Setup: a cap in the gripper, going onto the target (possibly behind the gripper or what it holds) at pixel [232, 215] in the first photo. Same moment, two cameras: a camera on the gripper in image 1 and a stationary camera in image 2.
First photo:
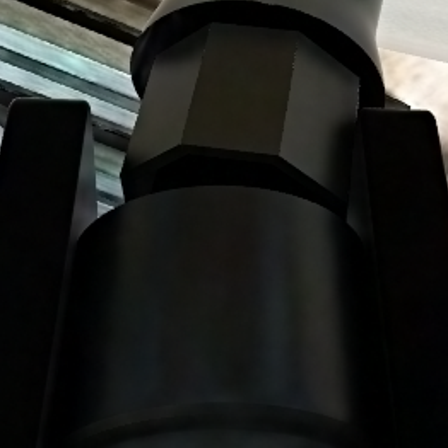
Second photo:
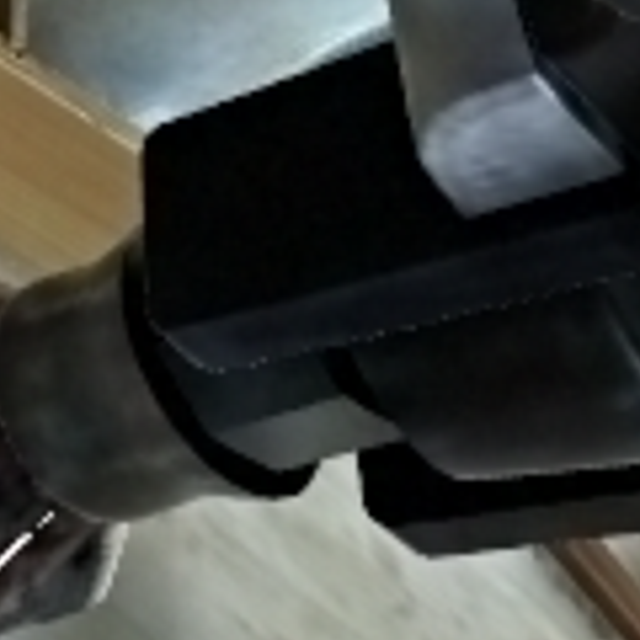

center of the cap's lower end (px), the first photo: x=221, y=267
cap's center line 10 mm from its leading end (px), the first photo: x=218, y=379
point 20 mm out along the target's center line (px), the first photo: x=186, y=443
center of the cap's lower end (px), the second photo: x=399, y=311
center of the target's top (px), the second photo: x=356, y=304
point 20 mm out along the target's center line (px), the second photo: x=576, y=227
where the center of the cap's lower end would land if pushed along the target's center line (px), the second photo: x=357, y=325
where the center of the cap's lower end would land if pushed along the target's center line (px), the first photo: x=229, y=227
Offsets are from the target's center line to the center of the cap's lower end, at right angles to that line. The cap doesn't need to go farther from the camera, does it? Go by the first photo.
No, it doesn't.
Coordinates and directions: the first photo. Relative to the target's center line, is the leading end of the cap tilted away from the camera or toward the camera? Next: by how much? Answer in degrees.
1° away
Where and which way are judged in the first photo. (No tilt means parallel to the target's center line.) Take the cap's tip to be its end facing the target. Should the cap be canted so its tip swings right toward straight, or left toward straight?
Right
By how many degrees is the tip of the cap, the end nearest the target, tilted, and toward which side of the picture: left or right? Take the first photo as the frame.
10° to the left
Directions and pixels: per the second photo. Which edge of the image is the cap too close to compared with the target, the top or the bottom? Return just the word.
bottom
